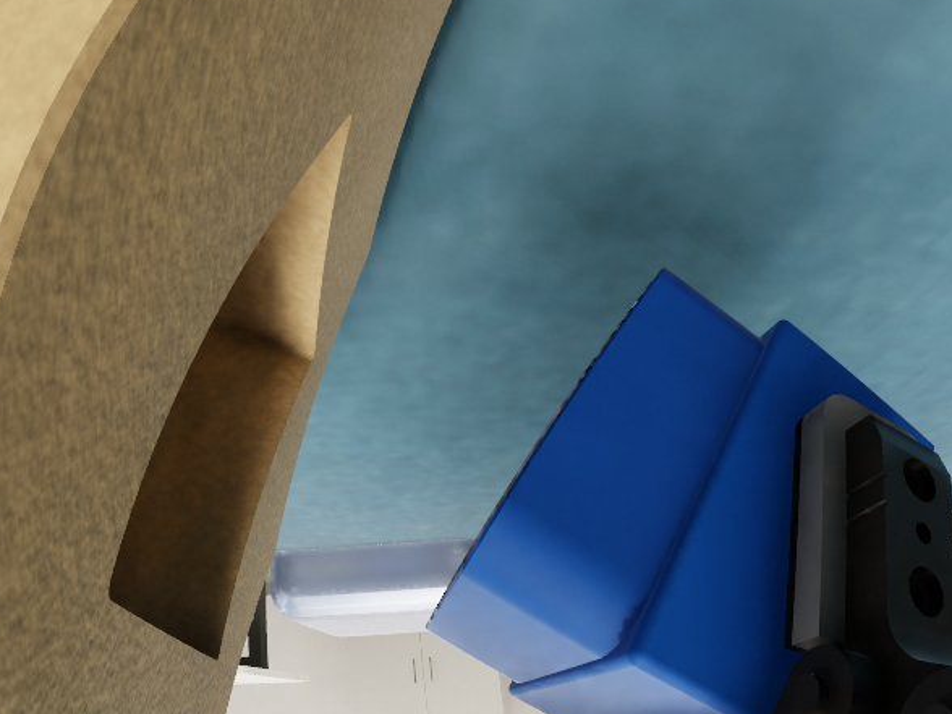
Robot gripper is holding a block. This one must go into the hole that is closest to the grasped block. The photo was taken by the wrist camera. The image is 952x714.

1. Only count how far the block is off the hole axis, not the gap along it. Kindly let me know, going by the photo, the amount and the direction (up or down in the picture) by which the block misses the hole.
Up, 9 mm

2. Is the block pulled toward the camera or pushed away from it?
pushed

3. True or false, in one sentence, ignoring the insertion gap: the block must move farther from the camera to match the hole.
False, it must not move farther from the camera.

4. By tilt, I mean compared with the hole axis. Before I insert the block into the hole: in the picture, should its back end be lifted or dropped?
Lifted

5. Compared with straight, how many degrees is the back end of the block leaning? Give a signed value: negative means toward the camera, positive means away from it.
-11°

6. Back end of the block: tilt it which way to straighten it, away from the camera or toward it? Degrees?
Away from the camera, 11°

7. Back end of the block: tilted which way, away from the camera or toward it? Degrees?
Toward the camera, 11°
